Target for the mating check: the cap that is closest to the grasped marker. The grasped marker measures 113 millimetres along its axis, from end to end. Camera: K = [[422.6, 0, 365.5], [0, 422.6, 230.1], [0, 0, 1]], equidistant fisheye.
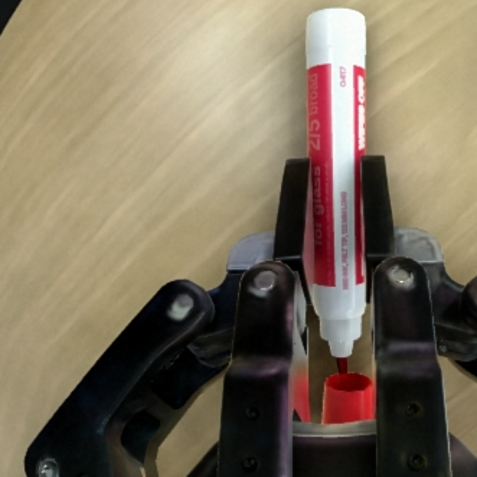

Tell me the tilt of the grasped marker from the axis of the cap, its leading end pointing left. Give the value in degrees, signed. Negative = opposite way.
-1
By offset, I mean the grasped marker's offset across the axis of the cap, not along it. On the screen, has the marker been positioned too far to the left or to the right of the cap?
It has been positioned too far to the left.
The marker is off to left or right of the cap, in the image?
Left
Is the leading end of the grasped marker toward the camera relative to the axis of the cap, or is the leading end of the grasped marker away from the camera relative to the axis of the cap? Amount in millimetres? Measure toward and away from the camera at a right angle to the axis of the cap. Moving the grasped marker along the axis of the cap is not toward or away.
away, 2.0 mm
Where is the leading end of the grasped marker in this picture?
[342, 372]
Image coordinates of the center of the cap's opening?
[348, 382]
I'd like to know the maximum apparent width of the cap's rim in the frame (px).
43 px
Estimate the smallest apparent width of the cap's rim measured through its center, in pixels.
18 px
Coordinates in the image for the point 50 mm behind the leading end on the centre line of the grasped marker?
[338, 219]
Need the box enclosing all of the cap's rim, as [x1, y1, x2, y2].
[327, 373, 370, 391]
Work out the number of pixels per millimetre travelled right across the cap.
3.1
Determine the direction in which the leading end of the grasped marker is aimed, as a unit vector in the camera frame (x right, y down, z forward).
[0.02, 0.99, 0.12]
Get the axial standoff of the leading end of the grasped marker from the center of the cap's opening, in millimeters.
2.7 mm
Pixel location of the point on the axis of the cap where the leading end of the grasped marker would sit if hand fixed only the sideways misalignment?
[348, 374]
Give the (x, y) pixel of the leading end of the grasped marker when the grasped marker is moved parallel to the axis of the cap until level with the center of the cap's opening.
[342, 379]
